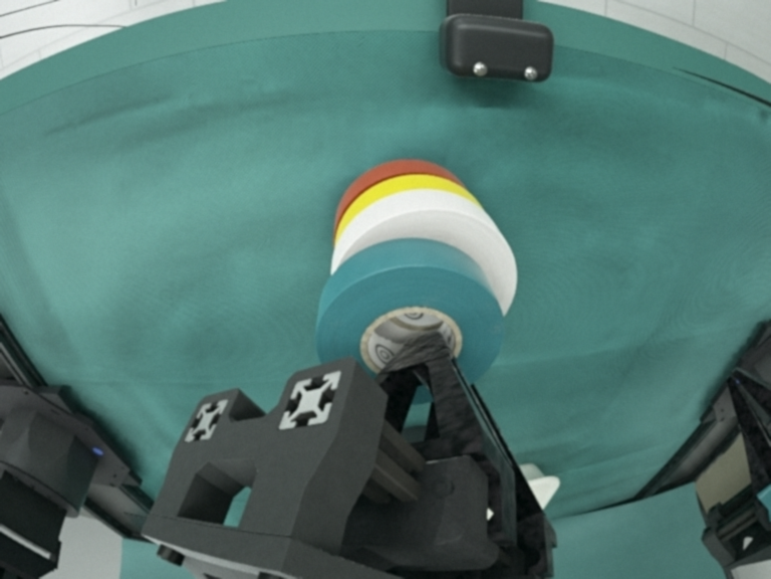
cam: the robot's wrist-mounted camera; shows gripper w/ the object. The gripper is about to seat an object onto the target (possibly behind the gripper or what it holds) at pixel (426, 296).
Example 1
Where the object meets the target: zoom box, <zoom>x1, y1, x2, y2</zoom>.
<zoom>100, 30, 540, 470</zoom>
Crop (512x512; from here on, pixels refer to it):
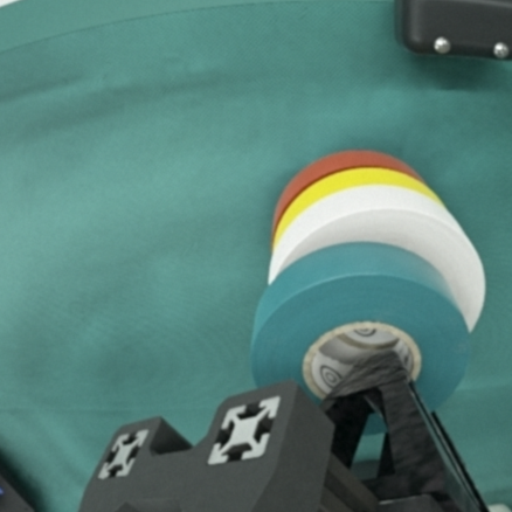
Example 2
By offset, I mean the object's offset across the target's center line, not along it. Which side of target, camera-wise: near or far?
Far.
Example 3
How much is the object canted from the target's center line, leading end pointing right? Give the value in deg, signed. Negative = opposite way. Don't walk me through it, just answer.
1
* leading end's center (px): x=357, y=330
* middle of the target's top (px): x=379, y=309
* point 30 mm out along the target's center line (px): x=394, y=371
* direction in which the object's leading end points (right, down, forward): [-0.04, -0.58, 0.81]
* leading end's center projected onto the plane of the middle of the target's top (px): x=356, y=325
